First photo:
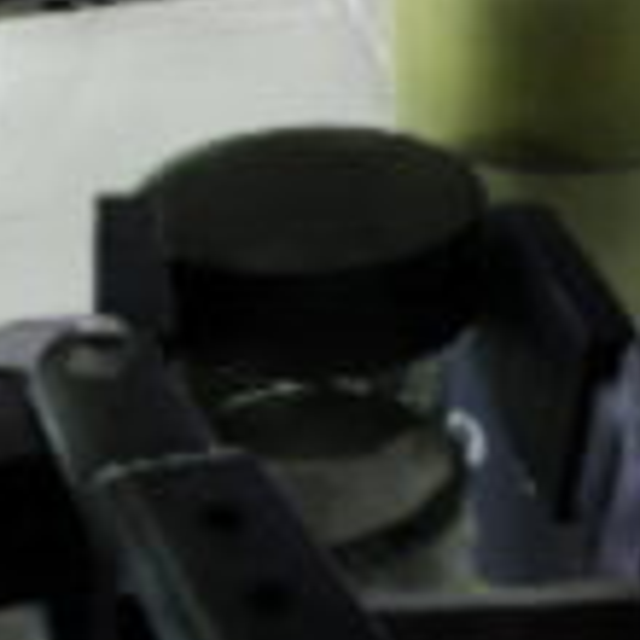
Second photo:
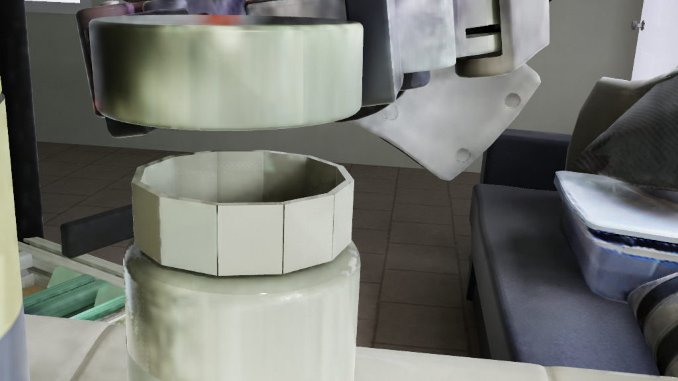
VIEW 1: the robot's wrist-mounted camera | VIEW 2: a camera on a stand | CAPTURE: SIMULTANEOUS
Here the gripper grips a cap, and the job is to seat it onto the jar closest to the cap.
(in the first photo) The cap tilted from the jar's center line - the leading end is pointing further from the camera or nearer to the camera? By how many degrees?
1 degree nearer
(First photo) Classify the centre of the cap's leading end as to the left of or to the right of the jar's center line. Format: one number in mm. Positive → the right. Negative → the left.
1.6
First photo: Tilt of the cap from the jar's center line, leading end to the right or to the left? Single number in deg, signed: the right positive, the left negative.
-1
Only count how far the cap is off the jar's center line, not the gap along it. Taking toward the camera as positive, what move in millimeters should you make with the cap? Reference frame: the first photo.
1.7 mm
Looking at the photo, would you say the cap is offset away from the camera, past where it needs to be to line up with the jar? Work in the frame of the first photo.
Yes
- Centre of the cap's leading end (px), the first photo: [310, 294]
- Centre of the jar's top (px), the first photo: [304, 383]
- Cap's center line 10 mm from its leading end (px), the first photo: [306, 223]
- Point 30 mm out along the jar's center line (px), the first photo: [287, 170]
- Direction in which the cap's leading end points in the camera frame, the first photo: [0.11, 0.91, 0.40]
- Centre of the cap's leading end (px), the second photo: [231, 106]
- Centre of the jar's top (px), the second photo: [243, 173]
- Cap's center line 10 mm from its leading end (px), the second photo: [230, 46]
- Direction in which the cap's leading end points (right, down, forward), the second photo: [-0.02, 0.96, 0.28]
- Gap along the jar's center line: 12.0 mm
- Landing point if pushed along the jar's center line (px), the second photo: [232, 174]
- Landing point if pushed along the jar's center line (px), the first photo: [316, 375]
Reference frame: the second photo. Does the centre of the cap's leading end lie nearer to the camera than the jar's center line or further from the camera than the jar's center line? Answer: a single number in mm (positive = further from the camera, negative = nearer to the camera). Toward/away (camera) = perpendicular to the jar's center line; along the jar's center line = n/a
-1.0
